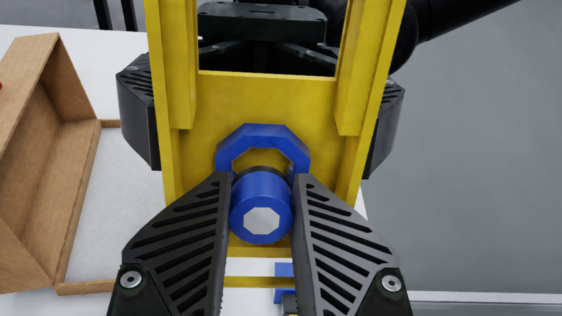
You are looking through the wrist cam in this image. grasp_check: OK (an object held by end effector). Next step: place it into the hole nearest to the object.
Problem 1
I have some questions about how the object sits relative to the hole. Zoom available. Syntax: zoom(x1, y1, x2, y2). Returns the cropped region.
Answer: zoom(170, 110, 320, 260)
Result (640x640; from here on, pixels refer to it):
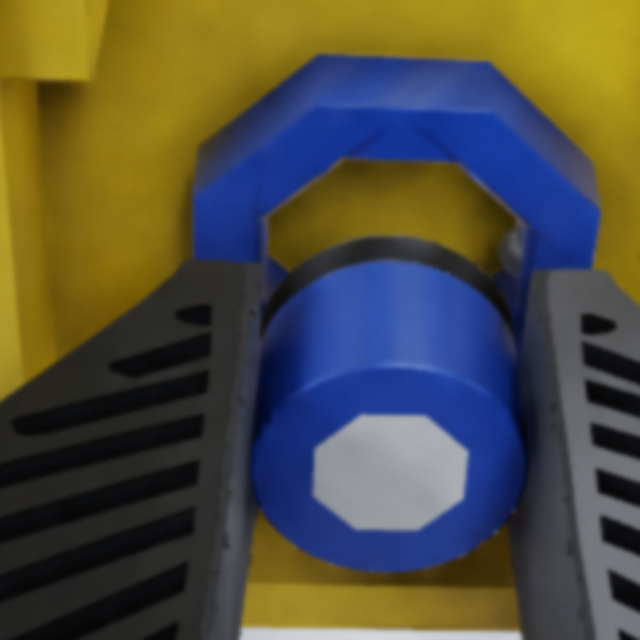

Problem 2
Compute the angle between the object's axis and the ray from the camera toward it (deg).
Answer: 37.2 degrees

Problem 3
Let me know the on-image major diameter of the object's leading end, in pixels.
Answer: 239 px

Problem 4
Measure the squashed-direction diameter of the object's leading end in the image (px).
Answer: 190 px

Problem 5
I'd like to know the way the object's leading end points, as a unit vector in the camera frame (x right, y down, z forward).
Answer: [-0.05, -0.55, 0.83]

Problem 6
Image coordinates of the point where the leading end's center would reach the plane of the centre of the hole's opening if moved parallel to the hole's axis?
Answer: [385, 274]

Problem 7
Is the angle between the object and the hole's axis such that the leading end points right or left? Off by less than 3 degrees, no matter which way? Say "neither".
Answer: neither

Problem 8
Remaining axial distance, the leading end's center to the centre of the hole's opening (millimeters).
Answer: 6.8 mm

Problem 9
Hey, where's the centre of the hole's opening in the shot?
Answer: [392, 271]

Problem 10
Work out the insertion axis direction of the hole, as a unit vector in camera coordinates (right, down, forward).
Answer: [-0.05, -0.61, 0.79]

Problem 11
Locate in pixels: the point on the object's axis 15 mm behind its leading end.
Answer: [389, 436]

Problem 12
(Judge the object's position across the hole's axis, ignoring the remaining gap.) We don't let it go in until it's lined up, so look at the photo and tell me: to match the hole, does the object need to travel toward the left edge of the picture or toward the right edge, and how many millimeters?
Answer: Toward the right edge, 0.7 mm

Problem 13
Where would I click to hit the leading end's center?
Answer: [386, 324]

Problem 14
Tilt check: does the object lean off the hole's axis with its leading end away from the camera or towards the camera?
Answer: away

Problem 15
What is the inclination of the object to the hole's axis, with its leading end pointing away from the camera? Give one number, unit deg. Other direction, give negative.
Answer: 4.3

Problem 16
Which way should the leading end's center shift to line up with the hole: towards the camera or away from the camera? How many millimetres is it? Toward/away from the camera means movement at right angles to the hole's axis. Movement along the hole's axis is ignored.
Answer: towards, 0.3 mm
